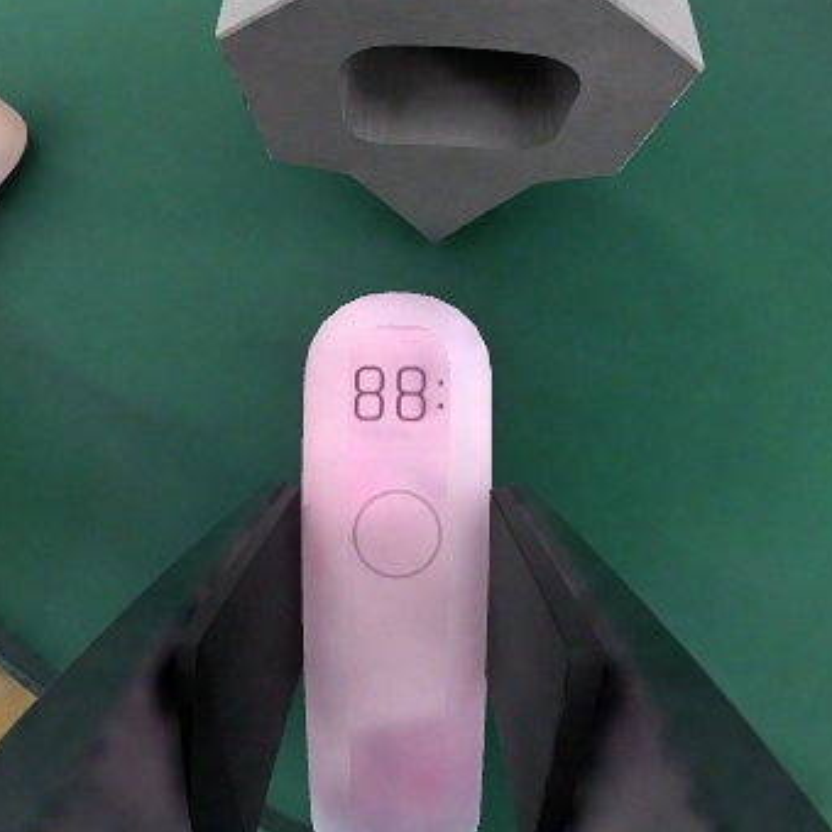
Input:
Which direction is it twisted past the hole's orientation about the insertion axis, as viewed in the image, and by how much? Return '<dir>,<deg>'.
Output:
clockwise,2

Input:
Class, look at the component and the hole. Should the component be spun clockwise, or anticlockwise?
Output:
anticlockwise

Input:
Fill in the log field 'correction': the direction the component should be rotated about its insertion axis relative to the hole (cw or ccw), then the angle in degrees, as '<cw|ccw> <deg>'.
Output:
ccw 2

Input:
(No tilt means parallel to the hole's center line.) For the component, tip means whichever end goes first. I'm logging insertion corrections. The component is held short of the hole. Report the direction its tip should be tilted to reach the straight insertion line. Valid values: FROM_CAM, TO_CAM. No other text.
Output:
TO_CAM

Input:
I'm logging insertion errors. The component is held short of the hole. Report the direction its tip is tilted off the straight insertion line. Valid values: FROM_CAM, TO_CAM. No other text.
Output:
FROM_CAM

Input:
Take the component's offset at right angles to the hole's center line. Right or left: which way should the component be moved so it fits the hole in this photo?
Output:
right

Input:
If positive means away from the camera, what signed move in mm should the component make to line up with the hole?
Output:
-27.0 mm

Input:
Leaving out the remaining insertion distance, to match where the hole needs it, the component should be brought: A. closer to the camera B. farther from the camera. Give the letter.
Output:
A

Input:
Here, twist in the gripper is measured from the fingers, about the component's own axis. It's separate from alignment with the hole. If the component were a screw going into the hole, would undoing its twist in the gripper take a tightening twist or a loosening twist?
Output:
It would take a loosening twist of 2 degrees.

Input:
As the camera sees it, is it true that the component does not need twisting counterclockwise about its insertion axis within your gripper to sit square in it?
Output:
No
